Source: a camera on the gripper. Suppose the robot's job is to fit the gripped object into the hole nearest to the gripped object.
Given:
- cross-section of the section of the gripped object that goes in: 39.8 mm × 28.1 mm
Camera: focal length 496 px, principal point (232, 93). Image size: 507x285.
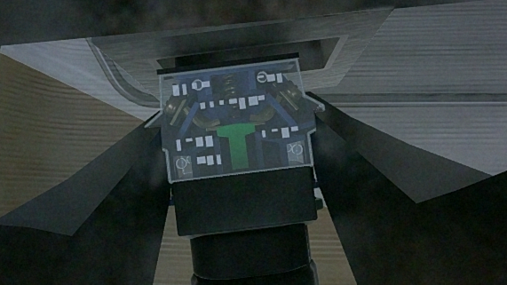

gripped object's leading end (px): (228, 69)
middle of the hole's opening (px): (249, 64)
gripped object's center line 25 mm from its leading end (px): (241, 170)
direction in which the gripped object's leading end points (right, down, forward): [-0.12, -0.99, 0.09]
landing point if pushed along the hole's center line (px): (227, 59)
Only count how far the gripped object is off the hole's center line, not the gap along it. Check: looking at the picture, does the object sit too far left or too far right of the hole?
Too far left
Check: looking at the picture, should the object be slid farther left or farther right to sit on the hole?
Farther right
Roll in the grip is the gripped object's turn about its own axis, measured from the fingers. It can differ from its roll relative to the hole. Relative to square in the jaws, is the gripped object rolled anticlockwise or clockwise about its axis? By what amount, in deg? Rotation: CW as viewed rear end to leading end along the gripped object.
0°
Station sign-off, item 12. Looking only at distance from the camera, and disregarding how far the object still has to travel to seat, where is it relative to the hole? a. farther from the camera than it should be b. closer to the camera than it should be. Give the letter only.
b
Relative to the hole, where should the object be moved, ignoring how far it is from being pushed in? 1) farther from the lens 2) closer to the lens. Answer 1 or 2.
1
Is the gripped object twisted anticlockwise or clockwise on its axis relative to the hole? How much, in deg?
2° clockwise
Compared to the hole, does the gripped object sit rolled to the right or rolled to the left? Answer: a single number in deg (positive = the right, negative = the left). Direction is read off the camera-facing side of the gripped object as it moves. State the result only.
2
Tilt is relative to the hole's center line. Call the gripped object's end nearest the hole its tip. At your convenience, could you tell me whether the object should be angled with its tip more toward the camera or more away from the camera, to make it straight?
Away
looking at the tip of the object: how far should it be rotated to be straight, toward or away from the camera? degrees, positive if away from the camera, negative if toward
+6°
